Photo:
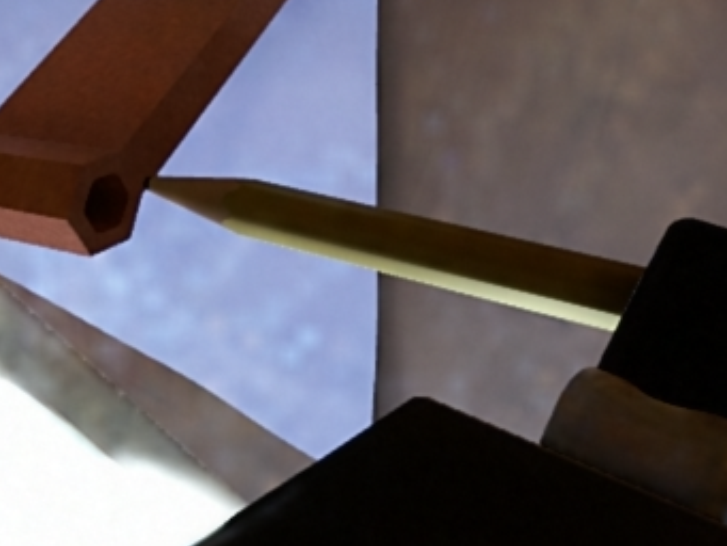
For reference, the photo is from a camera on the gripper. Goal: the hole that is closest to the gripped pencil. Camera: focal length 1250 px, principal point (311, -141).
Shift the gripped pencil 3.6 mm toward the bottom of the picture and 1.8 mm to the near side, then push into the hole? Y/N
No. Tilt the gripped pencil's rear end 3° toward the top of the picture and 9° to the near side, pivoting on its leading end. Then make that move, and slide it straight in.
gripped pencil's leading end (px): (144, 182)
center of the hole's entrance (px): (106, 203)
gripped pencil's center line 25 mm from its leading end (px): (295, 218)
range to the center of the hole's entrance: 18.6 cm
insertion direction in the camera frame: [-0.78, 0.05, 0.62]
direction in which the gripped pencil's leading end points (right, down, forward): [-0.86, -0.06, 0.51]
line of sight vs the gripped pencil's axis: 54°
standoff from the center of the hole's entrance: 5.0 mm
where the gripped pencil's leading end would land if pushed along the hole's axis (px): (120, 178)
